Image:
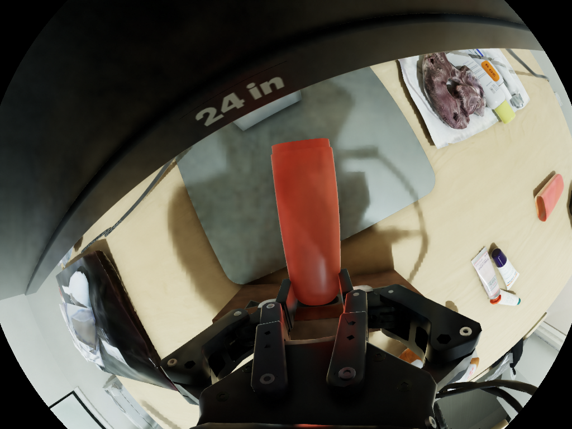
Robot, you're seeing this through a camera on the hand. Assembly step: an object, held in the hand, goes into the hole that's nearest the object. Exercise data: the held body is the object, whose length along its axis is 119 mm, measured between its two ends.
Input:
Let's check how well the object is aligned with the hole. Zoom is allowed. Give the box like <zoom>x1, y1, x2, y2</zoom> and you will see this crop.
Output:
<zoom>230, 140, 460, 370</zoom>
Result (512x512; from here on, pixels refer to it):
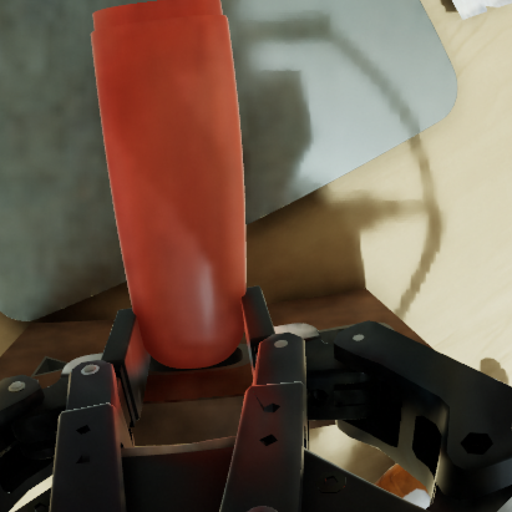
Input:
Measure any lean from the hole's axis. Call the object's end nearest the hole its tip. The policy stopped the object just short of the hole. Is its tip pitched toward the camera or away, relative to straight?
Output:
Its tip is pitched away from the camera.
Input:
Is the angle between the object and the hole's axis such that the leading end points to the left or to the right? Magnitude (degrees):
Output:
1° left
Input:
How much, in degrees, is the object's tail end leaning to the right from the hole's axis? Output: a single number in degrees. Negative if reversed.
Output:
1
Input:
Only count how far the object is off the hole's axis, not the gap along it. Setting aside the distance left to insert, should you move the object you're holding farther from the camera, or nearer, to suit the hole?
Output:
Farther
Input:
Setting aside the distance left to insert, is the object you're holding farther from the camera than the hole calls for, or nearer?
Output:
Nearer
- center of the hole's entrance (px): [193, 358]
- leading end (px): [194, 363]
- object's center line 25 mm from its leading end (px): [189, 298]
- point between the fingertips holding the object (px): [193, 323]
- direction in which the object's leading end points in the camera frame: [0.12, 0.99, 0.09]
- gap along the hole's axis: 2 mm
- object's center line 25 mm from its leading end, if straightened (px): [188, 297]
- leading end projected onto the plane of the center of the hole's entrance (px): [195, 369]
